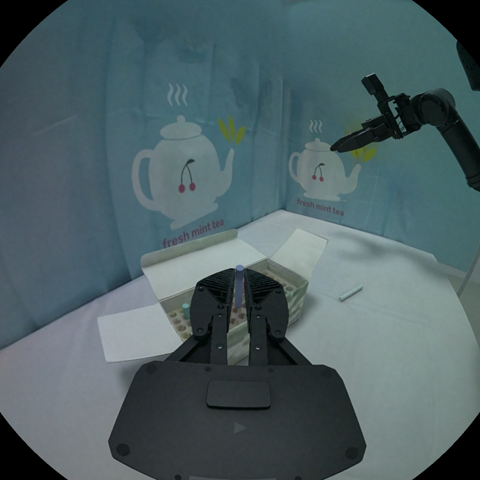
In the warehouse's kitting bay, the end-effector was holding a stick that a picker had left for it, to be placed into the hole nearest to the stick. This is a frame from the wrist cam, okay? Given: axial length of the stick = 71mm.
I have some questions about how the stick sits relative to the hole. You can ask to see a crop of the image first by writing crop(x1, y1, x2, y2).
crop(180, 250, 280, 350)
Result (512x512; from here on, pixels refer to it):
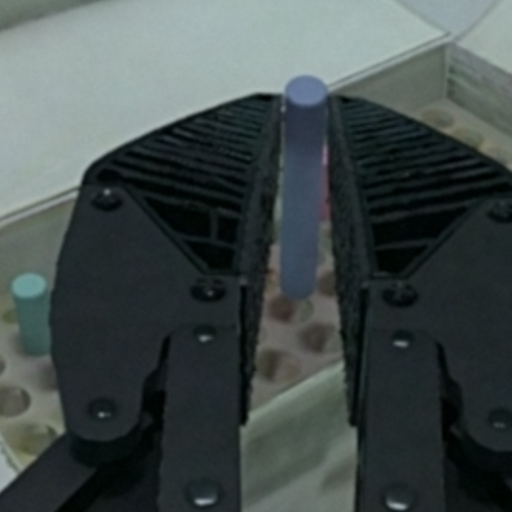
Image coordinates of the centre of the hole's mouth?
(295, 309)
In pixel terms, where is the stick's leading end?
(297, 284)
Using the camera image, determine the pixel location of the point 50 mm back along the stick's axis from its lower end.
(303, 157)
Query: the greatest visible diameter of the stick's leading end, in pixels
36 px
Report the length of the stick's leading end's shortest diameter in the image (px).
31 px
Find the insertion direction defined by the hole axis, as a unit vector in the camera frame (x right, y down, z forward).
[-0.02, 0.90, 0.43]
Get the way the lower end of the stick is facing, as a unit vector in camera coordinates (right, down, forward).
[-0.03, 0.74, 0.67]
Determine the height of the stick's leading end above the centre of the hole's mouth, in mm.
4.5 mm
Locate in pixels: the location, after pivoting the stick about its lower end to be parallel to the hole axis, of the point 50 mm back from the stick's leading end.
(301, 108)
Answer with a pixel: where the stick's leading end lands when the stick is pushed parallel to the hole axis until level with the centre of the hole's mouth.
(297, 297)
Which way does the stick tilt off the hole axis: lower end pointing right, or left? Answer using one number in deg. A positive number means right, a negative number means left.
-0.6
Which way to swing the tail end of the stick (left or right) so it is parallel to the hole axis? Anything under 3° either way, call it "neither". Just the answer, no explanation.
neither
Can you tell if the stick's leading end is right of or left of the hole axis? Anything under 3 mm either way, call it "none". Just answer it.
none
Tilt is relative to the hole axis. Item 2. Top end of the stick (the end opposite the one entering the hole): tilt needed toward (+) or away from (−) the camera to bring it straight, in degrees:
-16.5°
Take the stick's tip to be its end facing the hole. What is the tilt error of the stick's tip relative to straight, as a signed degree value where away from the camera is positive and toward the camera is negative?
+16.5°
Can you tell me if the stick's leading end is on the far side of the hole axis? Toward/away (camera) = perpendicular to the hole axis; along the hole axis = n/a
Yes
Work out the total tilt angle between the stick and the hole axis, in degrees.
16.5°
